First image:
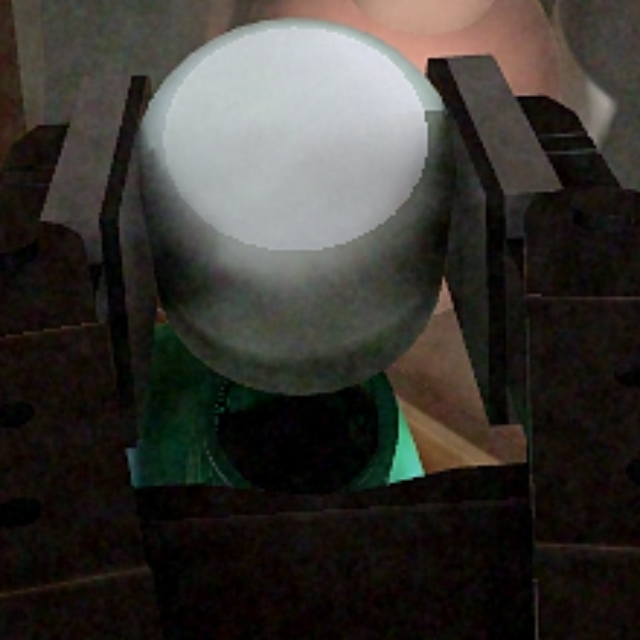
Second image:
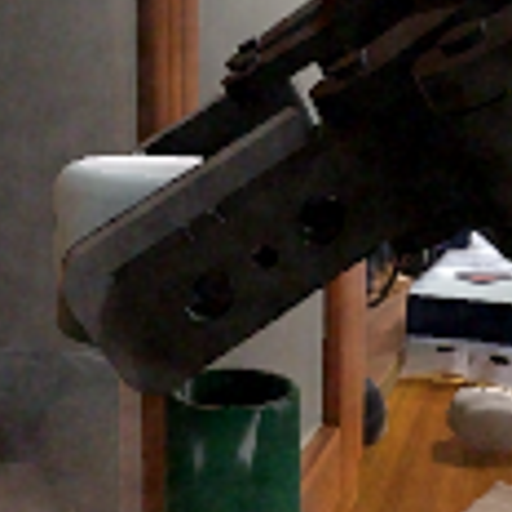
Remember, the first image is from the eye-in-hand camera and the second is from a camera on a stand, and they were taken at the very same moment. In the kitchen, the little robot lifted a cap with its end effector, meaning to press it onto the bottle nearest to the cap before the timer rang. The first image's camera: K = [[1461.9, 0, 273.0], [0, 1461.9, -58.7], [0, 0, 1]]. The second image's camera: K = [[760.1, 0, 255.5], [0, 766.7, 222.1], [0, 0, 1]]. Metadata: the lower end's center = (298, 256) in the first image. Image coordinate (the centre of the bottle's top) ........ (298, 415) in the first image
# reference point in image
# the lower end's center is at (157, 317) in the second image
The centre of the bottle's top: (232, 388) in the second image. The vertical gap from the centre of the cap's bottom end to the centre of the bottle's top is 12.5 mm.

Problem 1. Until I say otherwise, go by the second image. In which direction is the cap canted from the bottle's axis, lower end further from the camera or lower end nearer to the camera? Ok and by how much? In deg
5° further

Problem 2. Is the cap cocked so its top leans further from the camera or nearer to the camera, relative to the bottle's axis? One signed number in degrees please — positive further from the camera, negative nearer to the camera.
-5

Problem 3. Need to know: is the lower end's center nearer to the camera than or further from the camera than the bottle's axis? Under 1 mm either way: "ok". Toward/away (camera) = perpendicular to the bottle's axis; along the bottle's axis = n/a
nearer

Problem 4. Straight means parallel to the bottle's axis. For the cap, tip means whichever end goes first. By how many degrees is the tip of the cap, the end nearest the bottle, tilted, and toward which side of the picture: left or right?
2° to the left

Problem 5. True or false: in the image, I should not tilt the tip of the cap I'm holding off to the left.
True
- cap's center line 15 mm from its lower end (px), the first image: (296, 182)
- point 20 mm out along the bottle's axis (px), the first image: (313, 327)
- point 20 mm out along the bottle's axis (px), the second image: (232, 266)
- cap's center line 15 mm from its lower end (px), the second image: (160, 223)
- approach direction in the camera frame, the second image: [0.00, 0.99, 0.12]
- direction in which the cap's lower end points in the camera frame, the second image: [-0.05, 0.98, 0.19]
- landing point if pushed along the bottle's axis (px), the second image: (158, 395)
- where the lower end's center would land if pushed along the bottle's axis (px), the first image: (290, 312)
